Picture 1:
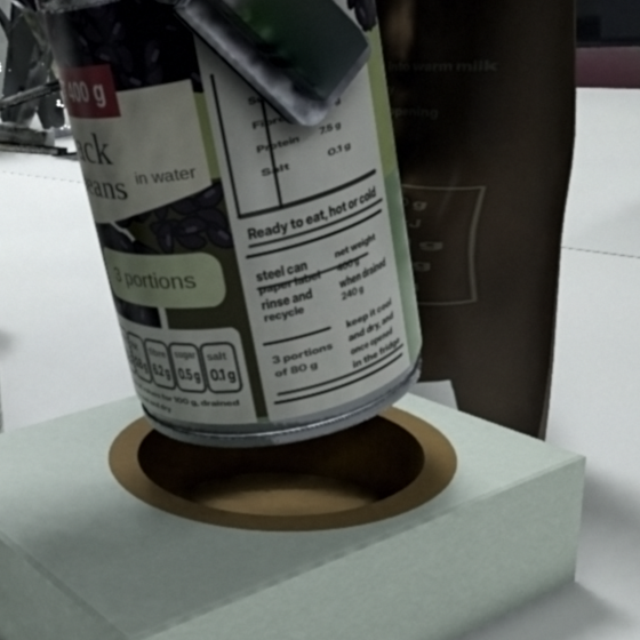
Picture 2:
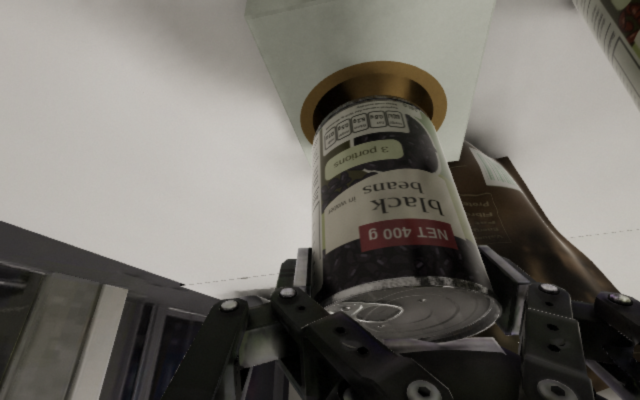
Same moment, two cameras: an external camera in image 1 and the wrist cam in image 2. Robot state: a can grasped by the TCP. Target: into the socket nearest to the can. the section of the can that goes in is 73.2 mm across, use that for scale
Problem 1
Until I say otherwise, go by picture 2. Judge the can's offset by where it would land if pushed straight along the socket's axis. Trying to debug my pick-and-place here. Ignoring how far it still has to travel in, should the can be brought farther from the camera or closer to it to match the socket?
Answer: Farther
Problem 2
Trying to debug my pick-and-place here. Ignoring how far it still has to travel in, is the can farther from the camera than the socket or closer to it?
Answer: Closer
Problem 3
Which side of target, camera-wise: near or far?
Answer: Near.
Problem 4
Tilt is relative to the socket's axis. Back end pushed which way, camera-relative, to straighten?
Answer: Away from the camera.
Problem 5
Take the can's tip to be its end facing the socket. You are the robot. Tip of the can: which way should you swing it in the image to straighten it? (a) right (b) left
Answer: a
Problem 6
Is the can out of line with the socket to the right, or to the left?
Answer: left
